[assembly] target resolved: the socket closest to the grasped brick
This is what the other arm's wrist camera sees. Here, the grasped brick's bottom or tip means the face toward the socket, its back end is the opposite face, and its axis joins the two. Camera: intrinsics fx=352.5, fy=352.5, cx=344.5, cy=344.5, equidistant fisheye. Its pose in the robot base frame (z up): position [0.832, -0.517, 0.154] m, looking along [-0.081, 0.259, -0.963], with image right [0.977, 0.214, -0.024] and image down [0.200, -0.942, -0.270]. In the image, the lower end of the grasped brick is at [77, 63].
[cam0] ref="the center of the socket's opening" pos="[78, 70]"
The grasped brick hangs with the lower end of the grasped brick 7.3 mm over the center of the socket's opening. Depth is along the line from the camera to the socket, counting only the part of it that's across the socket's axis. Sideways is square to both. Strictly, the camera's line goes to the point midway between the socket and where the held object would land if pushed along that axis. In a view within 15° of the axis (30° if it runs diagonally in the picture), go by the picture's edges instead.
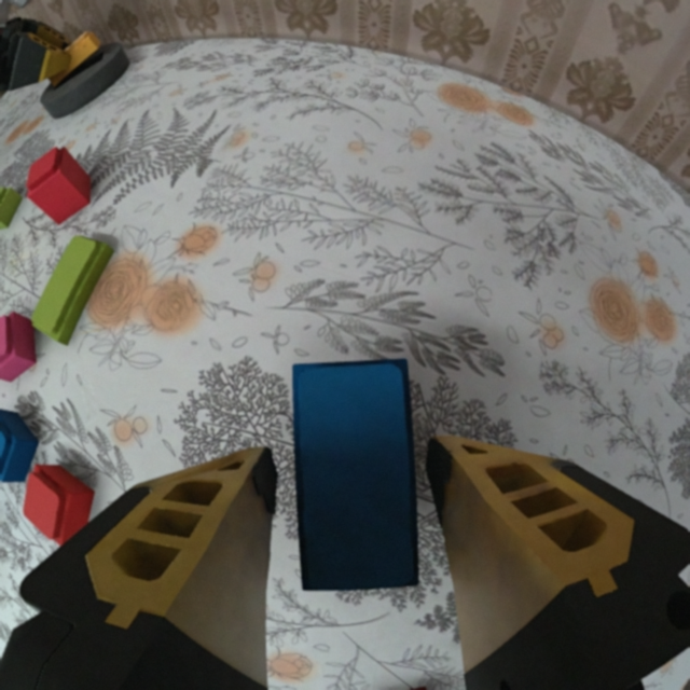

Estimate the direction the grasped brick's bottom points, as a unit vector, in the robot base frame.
[0.19, 0.04, -0.98]
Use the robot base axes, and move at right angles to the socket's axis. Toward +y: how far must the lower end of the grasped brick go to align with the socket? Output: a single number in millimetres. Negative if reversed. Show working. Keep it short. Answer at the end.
Move to the right ≈ -2.6 mm, along [0.61, 0.79, 0.00]
Move away from the viewer ≈ -4.3 mm, along [-0.79, 0.61, 0.00]
y: -2.6 × 0.79 + -4.3 × 0.61 = -4.7 mm
So: -4.7
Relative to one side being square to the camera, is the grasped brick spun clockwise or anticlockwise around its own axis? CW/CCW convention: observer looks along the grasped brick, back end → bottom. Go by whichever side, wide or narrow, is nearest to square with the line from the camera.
clockwise
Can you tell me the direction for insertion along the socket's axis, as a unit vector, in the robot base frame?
[0.00, 0.00, -1.00]
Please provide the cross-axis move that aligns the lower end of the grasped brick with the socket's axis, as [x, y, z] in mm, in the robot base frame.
[1.8, -4.7, 0.0]
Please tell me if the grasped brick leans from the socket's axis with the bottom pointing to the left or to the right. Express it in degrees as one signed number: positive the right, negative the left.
+9
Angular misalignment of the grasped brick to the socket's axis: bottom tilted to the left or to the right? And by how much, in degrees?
9° right
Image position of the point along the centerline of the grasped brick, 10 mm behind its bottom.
[72, 58]
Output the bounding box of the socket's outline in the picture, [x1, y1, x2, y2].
[53, 51, 104, 91]
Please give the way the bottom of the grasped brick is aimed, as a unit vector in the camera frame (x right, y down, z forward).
[0.22, 0.26, 0.94]
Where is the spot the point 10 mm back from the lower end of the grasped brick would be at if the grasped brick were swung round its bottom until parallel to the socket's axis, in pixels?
[73, 57]
